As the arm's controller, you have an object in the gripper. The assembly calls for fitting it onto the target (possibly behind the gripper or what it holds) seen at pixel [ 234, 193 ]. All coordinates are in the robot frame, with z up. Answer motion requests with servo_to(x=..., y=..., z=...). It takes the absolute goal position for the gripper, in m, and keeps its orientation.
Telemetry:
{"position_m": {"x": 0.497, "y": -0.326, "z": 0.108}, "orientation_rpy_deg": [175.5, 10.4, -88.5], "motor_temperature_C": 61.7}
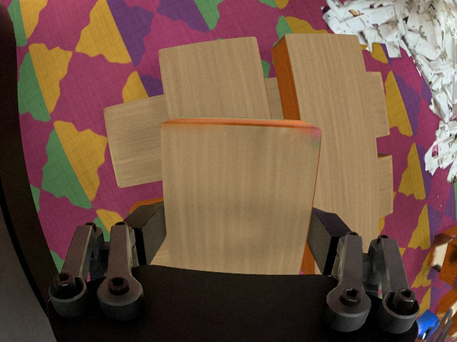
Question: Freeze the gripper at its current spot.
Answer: servo_to(x=0.497, y=-0.326, z=0.108)
